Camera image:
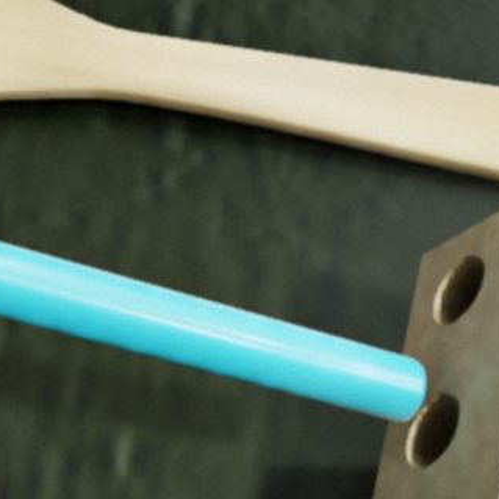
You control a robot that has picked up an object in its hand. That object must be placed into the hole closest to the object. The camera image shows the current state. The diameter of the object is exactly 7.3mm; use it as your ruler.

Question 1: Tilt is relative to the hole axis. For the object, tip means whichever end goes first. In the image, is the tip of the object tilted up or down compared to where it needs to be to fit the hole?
up

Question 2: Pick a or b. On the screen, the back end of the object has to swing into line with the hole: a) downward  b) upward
b

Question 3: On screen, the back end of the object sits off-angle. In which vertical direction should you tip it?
Up

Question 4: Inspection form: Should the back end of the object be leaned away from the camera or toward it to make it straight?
The back end should be leaned 5° away from the camera.

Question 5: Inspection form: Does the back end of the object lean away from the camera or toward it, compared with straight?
The back end leans 5° toward the camera.

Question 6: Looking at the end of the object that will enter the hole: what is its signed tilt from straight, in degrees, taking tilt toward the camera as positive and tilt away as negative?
-5°

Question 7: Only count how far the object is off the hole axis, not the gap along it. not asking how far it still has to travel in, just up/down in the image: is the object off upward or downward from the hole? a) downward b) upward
b

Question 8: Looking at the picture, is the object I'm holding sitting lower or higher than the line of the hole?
higher

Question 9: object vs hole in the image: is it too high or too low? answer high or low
high

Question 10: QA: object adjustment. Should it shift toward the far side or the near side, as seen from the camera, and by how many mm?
Near side, 3 mm

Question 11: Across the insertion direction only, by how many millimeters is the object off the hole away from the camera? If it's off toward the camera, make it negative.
+3 mm
